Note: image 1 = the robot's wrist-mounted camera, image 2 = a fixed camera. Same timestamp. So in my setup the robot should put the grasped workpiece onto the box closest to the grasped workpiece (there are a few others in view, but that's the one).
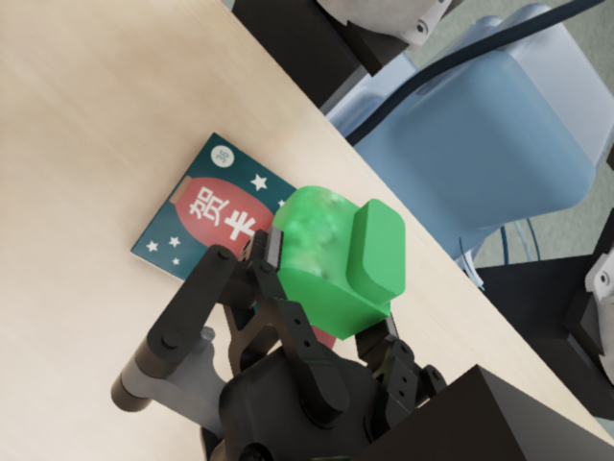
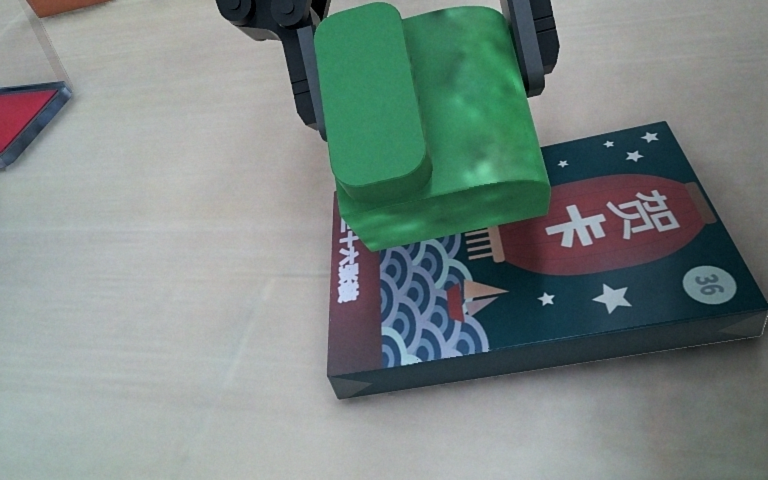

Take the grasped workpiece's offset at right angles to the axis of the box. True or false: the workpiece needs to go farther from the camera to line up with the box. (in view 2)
False
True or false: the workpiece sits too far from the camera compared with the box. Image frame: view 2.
True
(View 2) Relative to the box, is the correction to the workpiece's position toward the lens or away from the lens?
Toward the lens
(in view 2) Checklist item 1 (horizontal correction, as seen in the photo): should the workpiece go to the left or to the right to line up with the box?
Right
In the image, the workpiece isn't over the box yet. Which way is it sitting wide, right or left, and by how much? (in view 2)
Left, 18.9 mm
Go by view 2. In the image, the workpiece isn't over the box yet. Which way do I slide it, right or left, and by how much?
Right, 18.9 mm
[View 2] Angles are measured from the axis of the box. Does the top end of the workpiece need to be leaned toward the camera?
No
